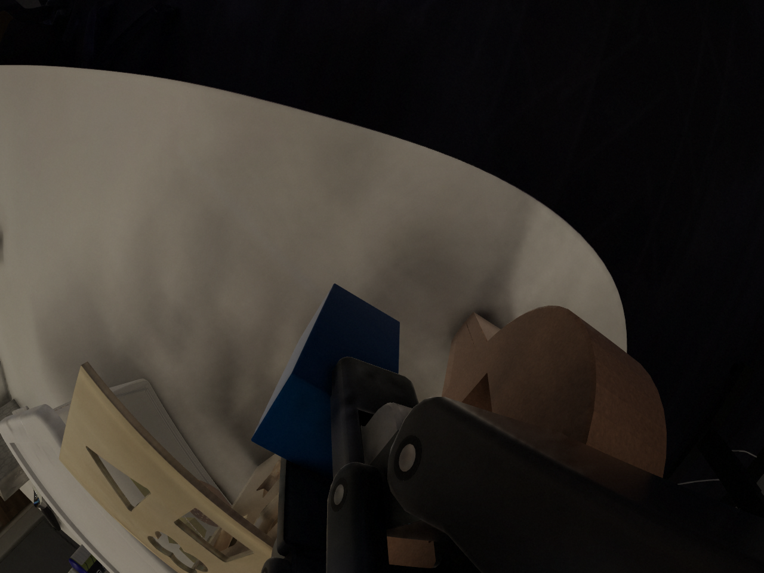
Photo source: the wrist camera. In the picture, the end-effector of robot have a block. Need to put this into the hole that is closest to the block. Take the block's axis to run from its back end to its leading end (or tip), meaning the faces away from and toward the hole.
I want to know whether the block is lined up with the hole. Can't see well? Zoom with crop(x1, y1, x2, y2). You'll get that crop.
crop(250, 233, 590, 573)
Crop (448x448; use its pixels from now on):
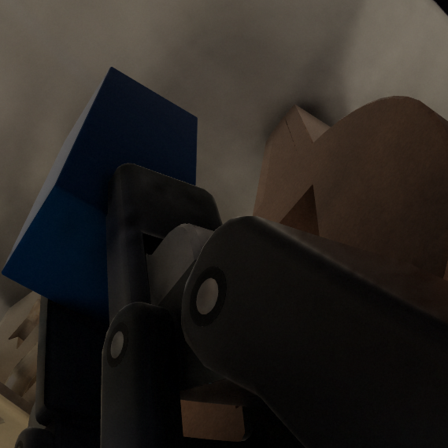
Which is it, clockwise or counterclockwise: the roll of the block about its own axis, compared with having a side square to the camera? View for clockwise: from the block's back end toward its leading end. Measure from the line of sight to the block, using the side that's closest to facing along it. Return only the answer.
Clockwise
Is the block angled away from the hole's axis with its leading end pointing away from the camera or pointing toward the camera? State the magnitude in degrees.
Away, 8°
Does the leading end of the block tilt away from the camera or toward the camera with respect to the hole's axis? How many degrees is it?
Away, 8°
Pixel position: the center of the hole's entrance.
(281, 286)
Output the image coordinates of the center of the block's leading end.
(164, 213)
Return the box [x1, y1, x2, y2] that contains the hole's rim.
[235, 183, 329, 409]
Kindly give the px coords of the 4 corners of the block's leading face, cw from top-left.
(198, 117), (194, 258), (120, 333), (146, 185)
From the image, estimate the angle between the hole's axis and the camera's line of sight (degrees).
66°
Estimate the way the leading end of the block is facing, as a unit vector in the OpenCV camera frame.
[0.84, 0.51, 0.15]
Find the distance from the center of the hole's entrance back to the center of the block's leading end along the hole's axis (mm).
37.1 mm
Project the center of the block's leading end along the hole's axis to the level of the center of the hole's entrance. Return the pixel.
(285, 280)
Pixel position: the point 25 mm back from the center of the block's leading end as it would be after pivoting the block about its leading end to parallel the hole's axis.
(78, 160)
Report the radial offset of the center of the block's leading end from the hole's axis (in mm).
1.9 mm
